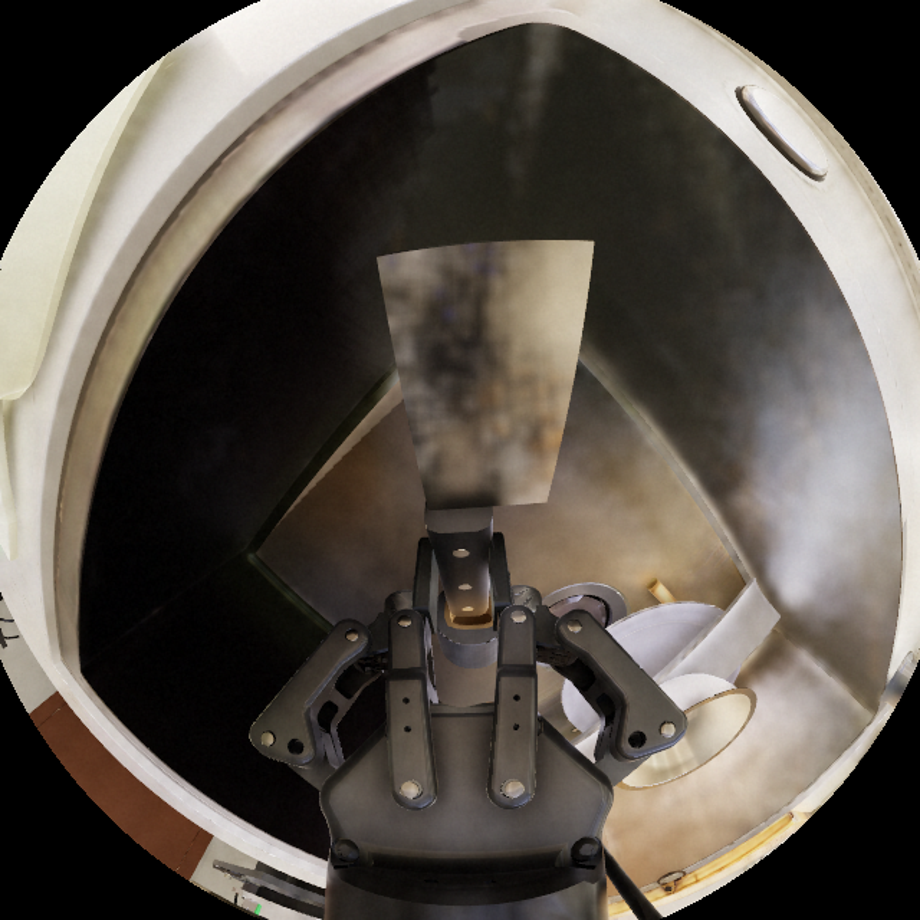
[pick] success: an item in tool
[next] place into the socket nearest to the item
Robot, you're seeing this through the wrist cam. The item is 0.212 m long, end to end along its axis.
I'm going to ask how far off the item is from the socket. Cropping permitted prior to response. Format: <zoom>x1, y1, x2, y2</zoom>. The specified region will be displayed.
<zoom>390, 470, 570, 650</zoom>
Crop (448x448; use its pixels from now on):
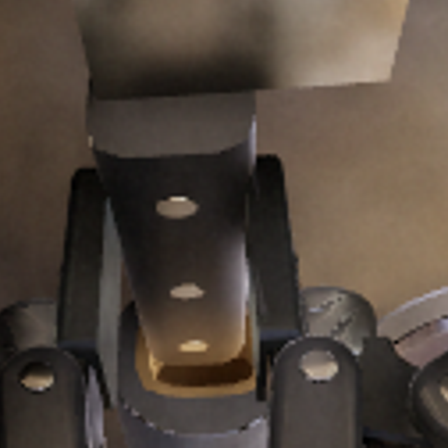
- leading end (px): [195, 329]
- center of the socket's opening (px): [203, 349]
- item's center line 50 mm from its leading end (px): [185, 261]
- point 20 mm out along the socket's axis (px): [201, 310]
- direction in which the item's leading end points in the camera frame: [0.06, 0.66, 0.75]
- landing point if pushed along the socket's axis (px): [195, 338]
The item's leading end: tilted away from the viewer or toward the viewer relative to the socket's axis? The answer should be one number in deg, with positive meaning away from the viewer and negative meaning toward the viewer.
14
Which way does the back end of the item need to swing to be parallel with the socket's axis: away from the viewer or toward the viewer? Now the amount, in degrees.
away, 14°
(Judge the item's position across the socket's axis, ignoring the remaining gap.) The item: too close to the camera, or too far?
Too far
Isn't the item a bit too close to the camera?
No
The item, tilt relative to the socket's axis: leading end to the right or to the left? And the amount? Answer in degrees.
right, 1°
